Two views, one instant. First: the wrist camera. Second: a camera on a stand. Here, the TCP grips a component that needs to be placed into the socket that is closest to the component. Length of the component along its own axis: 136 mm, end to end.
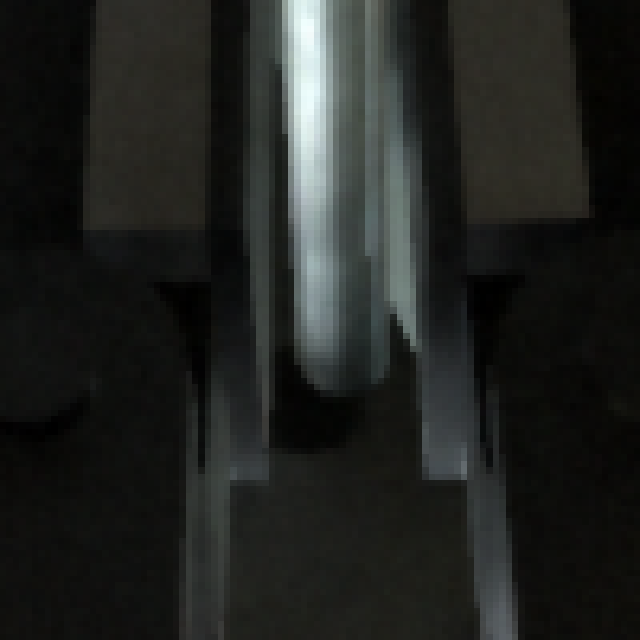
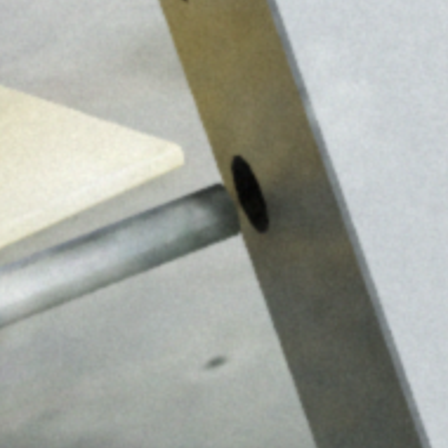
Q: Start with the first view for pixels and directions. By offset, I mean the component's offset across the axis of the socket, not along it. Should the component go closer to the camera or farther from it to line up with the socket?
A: Closer

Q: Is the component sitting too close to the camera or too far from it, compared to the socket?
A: Too far

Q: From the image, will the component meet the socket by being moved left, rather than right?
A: Yes
